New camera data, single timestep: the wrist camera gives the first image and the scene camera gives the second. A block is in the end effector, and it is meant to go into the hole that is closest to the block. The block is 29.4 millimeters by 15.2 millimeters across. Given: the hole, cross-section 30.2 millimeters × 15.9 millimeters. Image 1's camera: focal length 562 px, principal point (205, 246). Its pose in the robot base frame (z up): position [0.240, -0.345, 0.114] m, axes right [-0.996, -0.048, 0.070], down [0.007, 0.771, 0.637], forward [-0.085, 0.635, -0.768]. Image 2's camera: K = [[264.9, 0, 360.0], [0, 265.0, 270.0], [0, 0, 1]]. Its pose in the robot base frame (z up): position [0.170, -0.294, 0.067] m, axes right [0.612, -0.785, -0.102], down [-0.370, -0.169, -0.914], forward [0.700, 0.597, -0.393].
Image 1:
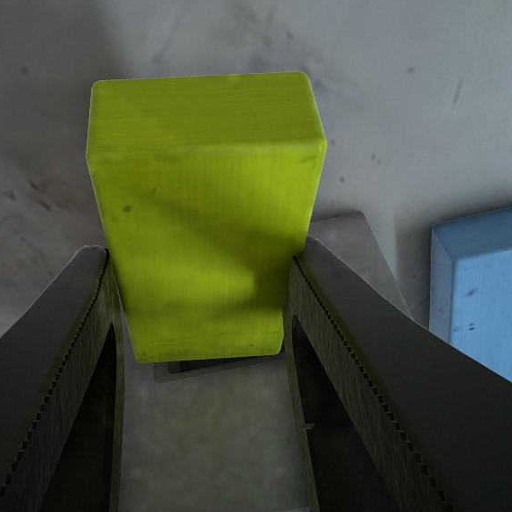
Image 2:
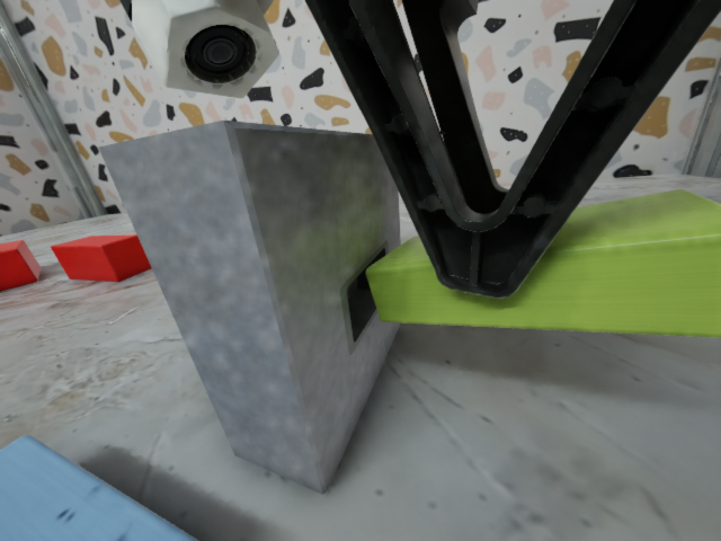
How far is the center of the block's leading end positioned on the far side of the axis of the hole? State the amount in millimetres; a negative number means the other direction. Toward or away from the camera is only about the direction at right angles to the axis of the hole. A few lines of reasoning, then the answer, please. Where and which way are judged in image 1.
Image 1: leading end at (206, 327), hole at (233, 332)
Image 2: leading end at (397, 274), hole at (371, 289)
Let g be the gap along the axis, d the offset away from image 1's camera, and s the offset to the right in image 1
s ≈ -5.3 mm
In image 1 it looks 2.6 mm out along the axis: 0.66 g + 0.75 d + 0.02 s = 2.6
In image 2 it looks 7.1 mm out along the axis: 0.94 g + 0.21 d - 0.27 s = 7.1
Solving: g = 6.5 mm, d = -2.1 mm
Answer: -2.1

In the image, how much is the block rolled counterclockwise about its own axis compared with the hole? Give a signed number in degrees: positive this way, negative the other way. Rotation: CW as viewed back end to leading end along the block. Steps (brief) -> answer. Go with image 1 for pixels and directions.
Across its leading end, its midline runs from (135, 332) to (275, 323)
Matched to the hole, that would run from (135, 333) to (275, 321)
So it's rolled about 2° clockwise
Answer: -2

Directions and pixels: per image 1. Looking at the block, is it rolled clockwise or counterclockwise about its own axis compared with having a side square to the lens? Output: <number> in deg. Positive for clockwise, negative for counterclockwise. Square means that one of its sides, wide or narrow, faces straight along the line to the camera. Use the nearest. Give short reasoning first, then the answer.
Across its leading end, its midline runs from (135, 332) to (275, 323)
Square to the camera, that would run from (135, 328) to (276, 327)
So it's rolled about 3° counterclockwise
Answer: -3

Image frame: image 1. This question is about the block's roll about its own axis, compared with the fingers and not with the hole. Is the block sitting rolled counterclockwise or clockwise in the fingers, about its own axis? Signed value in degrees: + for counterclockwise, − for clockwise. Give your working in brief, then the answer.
Across its leading end, its midline runs from (135, 332) to (275, 323)
Square in the fingers, that would run from (135, 330) to (275, 324)
So it's rolled about 1° counterclockwise
Answer: 1

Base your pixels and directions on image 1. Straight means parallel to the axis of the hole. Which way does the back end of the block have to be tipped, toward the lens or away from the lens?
Away from the lens

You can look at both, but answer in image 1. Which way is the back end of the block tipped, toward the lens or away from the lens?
Toward the lens

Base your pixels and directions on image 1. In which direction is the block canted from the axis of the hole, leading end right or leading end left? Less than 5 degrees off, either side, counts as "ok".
left

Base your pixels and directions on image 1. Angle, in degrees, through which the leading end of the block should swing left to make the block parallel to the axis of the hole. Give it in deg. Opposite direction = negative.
-9

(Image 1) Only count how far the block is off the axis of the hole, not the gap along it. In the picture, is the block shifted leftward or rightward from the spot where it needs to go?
It's shifted leftward.

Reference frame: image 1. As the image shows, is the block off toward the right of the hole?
No

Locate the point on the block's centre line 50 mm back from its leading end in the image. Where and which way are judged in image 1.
(204, 155)

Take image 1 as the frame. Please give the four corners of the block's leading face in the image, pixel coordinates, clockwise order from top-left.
(136, 300), (270, 292), (280, 356), (135, 365)

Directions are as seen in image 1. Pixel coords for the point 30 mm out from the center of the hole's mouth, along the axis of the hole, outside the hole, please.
(202, 229)

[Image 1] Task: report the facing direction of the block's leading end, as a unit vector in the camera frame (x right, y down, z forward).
[0.01, 0.59, 0.81]

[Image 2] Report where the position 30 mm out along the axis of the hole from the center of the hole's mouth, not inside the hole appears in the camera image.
(485, 300)

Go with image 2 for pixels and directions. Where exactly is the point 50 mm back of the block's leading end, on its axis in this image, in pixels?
(644, 254)

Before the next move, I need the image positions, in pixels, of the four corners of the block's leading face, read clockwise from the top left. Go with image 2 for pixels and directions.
(361, 269), (411, 236), (422, 278), (379, 323)

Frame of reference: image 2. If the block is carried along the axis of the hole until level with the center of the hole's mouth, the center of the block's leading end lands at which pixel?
(376, 273)

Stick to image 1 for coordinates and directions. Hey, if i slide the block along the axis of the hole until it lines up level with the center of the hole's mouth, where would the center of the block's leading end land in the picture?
(212, 347)
